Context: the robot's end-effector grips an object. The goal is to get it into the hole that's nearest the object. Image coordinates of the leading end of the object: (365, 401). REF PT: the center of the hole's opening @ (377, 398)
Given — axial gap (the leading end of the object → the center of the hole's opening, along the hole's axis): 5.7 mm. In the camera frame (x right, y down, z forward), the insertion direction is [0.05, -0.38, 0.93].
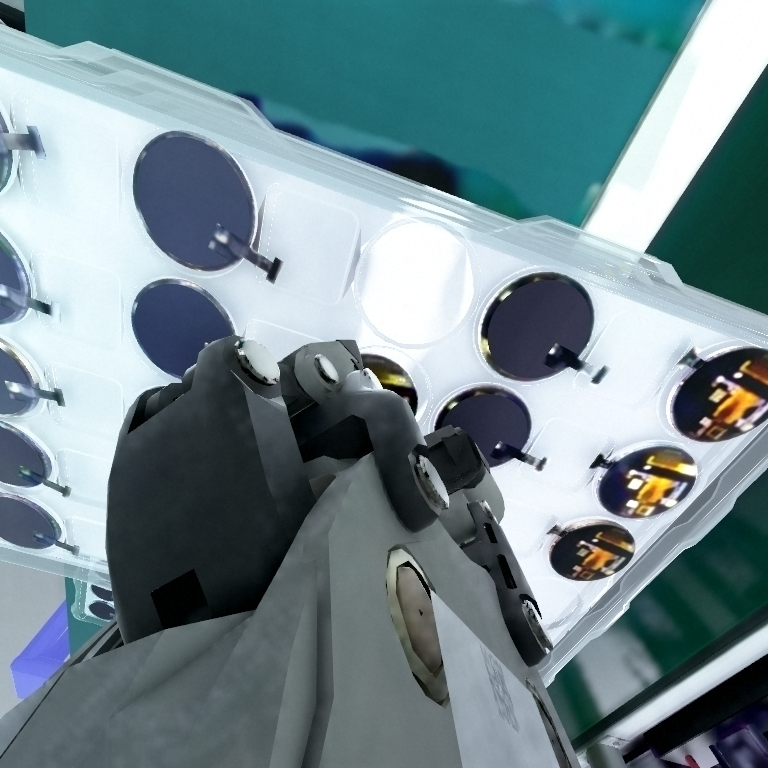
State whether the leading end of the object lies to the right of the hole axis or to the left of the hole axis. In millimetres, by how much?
Left, 5 mm
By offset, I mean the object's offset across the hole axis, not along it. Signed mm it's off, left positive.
5 mm
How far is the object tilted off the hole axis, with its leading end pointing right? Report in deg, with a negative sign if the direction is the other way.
-3
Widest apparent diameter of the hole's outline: 106 px
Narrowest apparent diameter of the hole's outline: 95 px
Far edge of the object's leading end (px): (357, 444)
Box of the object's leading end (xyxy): [314, 351, 417, 445]
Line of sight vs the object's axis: 25 degrees
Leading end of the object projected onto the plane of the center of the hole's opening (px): (367, 396)
